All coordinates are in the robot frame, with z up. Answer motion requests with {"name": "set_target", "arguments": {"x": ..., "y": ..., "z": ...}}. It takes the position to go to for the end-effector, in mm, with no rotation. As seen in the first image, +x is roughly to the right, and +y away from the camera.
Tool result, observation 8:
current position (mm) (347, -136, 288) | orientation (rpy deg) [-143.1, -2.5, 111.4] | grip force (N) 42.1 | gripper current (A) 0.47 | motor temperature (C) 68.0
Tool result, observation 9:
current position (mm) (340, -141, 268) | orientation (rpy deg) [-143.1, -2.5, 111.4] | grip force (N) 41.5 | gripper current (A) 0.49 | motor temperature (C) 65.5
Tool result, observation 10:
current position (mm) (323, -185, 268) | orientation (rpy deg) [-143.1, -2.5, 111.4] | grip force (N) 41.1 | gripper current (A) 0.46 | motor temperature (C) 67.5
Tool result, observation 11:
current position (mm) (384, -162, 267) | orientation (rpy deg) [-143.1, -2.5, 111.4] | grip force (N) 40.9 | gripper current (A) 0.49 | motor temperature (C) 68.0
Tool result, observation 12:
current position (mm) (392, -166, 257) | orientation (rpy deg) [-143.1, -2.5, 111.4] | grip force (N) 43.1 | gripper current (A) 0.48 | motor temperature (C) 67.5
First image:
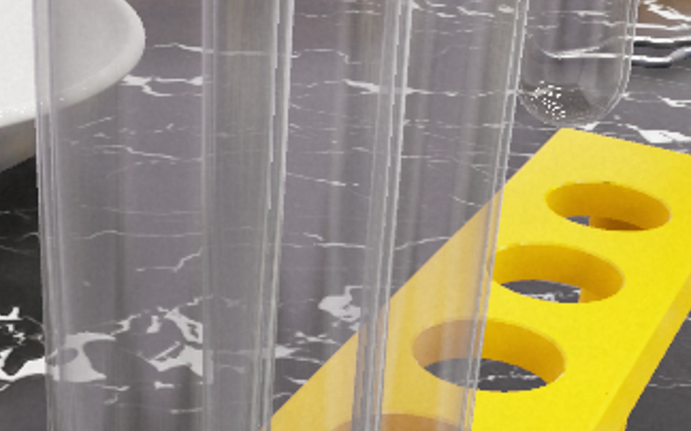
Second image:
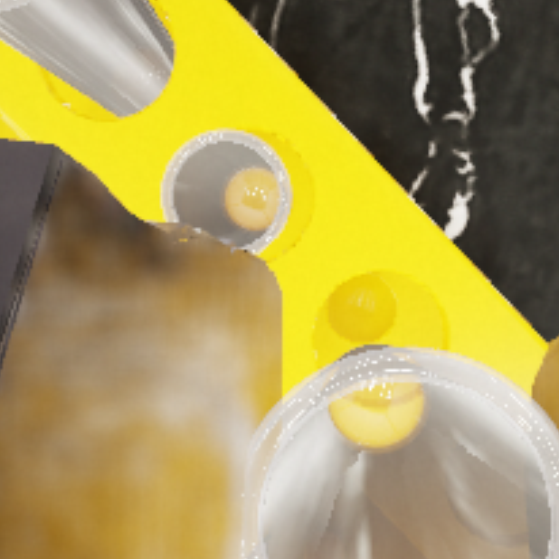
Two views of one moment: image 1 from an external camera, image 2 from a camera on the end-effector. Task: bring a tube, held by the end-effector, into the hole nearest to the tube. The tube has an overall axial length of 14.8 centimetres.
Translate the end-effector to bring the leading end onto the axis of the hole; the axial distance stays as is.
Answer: {"name": "set_target", "arguments": {"x": 386, "y": -166, "z": 257}}
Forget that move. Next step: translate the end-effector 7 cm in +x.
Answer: {"name": "set_target", "arguments": {"x": 462, "y": -166, "z": 257}}
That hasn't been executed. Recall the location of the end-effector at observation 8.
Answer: (347, -136, 288)
